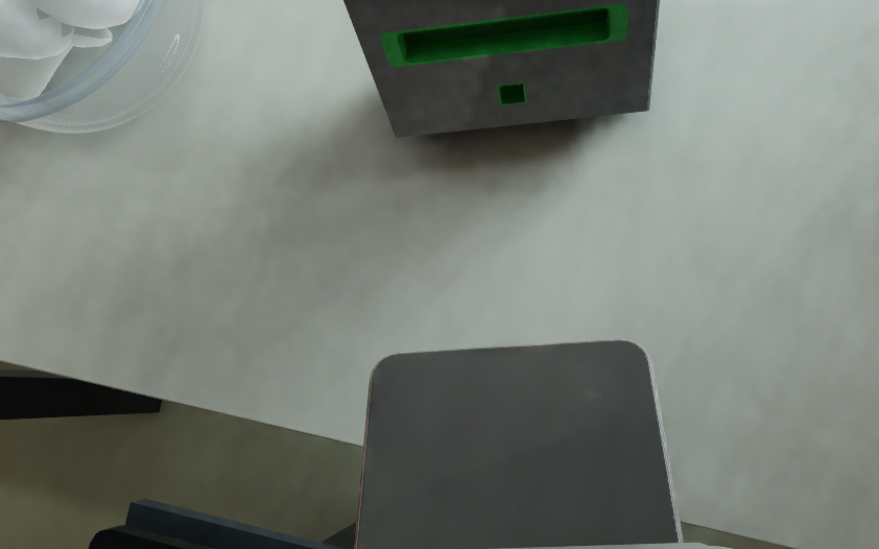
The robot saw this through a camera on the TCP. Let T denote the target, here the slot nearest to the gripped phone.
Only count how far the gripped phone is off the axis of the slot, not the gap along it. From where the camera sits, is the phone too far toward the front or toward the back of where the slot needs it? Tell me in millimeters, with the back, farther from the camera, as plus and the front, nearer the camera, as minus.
-5 mm
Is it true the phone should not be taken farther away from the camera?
No
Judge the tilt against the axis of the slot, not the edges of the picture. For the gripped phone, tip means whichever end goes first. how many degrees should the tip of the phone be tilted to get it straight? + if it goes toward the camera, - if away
+6.4°
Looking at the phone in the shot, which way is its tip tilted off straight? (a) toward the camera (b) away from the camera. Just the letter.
b
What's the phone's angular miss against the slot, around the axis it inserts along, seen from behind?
3.4 degrees clockwise
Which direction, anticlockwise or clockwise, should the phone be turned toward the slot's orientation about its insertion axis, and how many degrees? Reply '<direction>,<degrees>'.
anticlockwise,3.4
